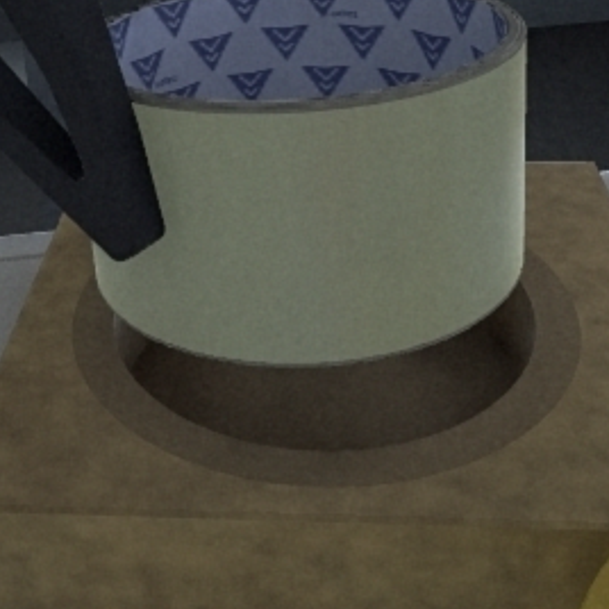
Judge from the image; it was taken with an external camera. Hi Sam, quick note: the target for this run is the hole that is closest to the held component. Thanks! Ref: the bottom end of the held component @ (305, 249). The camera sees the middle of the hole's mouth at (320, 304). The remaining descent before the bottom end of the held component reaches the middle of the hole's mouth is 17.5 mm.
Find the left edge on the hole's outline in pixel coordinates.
(115, 304)
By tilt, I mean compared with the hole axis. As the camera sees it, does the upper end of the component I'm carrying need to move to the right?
Yes
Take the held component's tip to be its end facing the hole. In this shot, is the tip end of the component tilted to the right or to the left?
It's tilted to the right.
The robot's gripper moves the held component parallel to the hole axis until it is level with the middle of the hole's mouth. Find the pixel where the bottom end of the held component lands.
(307, 323)
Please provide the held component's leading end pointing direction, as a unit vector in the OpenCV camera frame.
[0.08, 0.94, 0.32]
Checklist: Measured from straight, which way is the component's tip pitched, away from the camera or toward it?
The tip is pitched 4° toward the camera.
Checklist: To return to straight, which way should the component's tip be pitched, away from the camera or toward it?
The tip should be pitched 4° away from the camera.
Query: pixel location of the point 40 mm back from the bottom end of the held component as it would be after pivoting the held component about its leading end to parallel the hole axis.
(302, 62)
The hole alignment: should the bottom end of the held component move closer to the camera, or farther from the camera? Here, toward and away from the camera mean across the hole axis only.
farther
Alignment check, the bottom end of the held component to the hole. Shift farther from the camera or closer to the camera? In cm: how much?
farther, 0.65 cm
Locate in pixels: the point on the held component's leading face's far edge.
(306, 166)
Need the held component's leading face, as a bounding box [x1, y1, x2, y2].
[96, 166, 523, 369]
